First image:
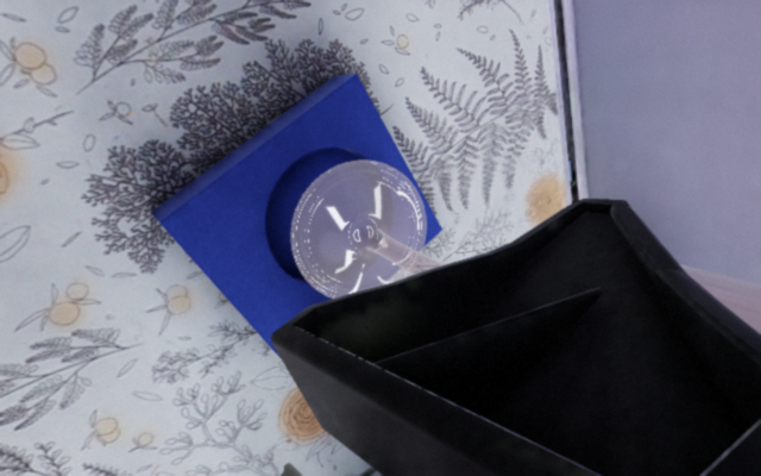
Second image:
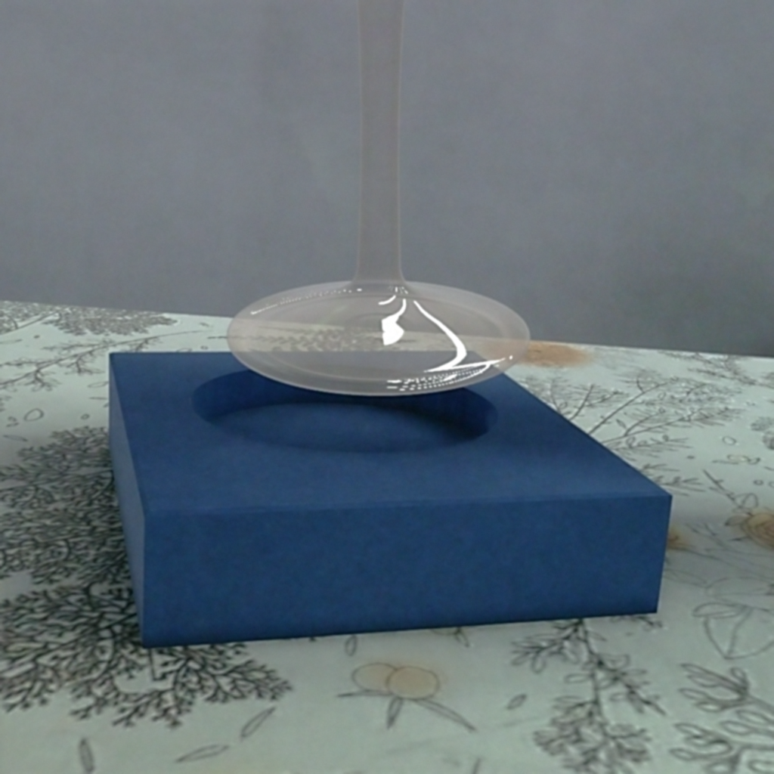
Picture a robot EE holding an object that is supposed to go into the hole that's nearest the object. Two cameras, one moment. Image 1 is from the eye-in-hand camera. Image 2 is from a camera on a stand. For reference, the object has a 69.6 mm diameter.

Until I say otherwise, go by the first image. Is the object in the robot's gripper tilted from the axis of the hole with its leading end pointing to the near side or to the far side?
Far side
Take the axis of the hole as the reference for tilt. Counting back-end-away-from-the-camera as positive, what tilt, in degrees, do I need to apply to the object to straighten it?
8 degrees
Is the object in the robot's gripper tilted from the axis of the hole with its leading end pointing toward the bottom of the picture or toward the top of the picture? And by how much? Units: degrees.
Up, 3 deg
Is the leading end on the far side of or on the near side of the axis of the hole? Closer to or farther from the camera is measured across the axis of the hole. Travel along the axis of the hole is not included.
Far side
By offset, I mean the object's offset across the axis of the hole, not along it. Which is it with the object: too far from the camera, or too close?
Too far from the camera, 8.7 mm.
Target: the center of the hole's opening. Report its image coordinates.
[333, 219]
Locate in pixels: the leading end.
[360, 232]
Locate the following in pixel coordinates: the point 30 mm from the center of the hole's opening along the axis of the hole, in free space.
[363, 230]
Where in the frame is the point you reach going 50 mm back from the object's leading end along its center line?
[405, 257]
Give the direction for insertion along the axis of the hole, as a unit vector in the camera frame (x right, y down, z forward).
[-0.52, -0.21, 0.83]
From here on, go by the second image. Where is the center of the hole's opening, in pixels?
[345, 403]
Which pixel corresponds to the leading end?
[378, 337]
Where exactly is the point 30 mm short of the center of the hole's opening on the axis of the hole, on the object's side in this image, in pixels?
[352, 274]
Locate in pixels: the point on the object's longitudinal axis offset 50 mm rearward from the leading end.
[380, 120]
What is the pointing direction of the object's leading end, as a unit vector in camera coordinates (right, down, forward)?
[-0.01, 0.92, 0.39]
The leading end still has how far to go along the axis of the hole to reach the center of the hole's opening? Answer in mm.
14.6 mm
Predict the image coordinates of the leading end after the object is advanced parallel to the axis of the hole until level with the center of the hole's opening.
[374, 398]
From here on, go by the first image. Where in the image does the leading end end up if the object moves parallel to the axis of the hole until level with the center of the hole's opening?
[346, 226]
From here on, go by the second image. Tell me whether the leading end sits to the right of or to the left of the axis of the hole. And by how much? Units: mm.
Right, 6.8 mm
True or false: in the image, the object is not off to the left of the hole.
True
